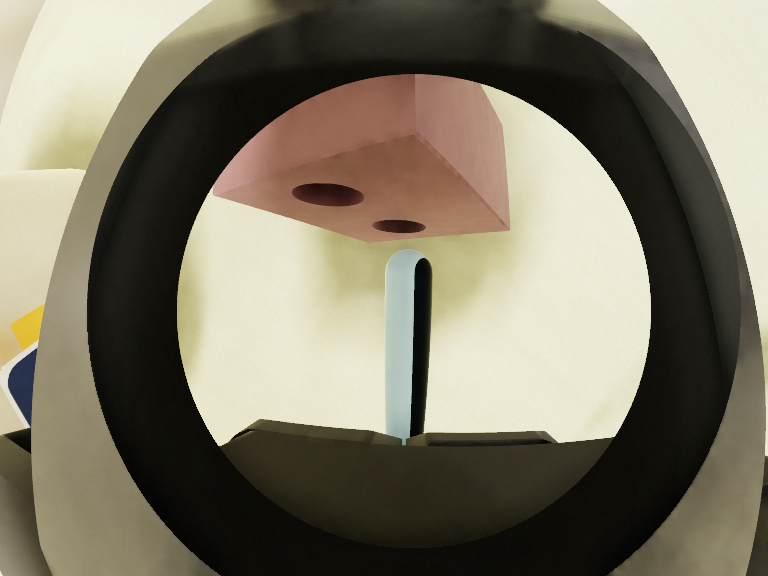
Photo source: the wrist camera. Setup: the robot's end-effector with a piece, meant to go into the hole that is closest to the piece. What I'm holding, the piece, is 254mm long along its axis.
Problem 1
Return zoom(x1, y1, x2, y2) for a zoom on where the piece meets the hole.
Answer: zoom(270, 120, 560, 410)
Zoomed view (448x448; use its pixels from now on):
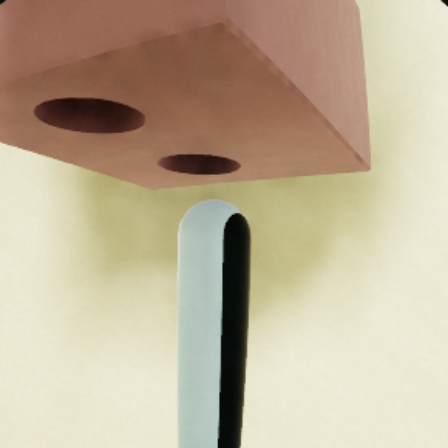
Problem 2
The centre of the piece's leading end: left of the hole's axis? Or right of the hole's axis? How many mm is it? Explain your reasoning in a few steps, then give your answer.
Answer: Leading end at (215, 200), hole at (199, 165)
Gap along the axis ≈ 7.8 mm
Pushed straight in, it lands at (215, 161)
Its miss has a component of 16.2 px right
Scale that way ≈ 5.05 px/mm
Offset = 16.2 / 5.05 = 3.2 mm
Answer: right, 3.2 mm
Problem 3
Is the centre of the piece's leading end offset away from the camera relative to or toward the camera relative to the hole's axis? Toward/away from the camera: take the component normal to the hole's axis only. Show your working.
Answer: Leading end at (215, 200), hole at (199, 165)
Gap along the axis ≈ 7.8 mm
Pushed straight in, it lands at (215, 161)
Its miss has a component of 3.9 px toward the camera
Scale that way ≈ 1.23 px/mm
Offset = 3.9 / 1.23 = 3.2 mm
Answer: toward
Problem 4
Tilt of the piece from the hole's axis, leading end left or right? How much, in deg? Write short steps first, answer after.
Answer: Leading end at (215, 200)
30 mm back along its center line: (209, 358)
If it were straight, that would be at (211, 357)
The difference has a component of 2.6 px left
At about 5.32 px/mm, that's 2.6 / 5.32 = 0.5 mm
Its rear end leans asin(0.5 / 30) = 1° that way, so its leading end points right
Answer: right, 1 degree
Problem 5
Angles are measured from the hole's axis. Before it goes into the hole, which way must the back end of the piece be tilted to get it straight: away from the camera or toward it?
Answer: The back end must be tilted 5° away from the camera.
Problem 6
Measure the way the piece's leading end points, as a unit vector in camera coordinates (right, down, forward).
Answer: [0.04, -0.99, 0.15]
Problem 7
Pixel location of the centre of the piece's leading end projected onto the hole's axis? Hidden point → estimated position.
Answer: (198, 203)
